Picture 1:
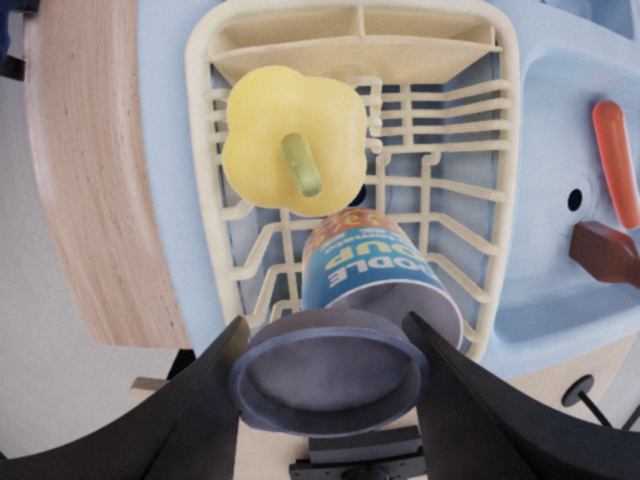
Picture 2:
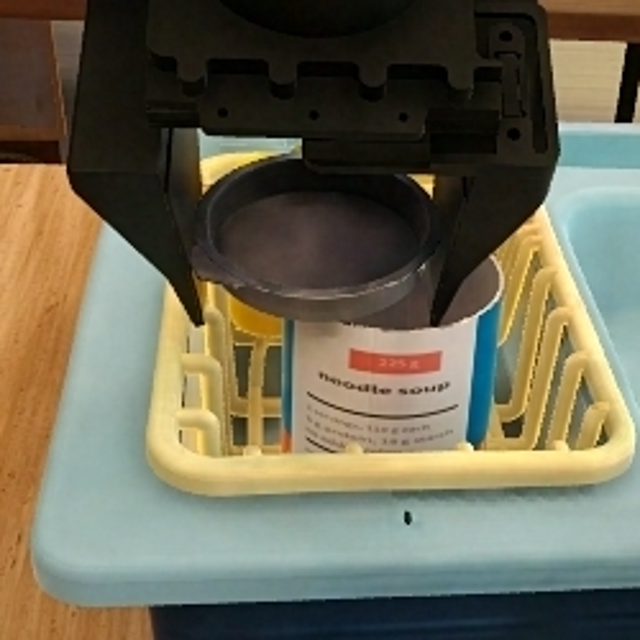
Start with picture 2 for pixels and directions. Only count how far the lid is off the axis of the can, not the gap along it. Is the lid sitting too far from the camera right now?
No

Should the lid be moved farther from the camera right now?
Yes

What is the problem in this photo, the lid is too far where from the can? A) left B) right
A

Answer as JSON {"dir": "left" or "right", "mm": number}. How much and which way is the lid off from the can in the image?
{"dir": "left", "mm": 21}

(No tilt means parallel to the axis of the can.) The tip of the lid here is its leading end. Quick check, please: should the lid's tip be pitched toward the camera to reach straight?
Yes

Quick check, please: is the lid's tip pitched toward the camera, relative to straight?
No

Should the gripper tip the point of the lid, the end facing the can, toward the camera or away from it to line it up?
Toward the camera
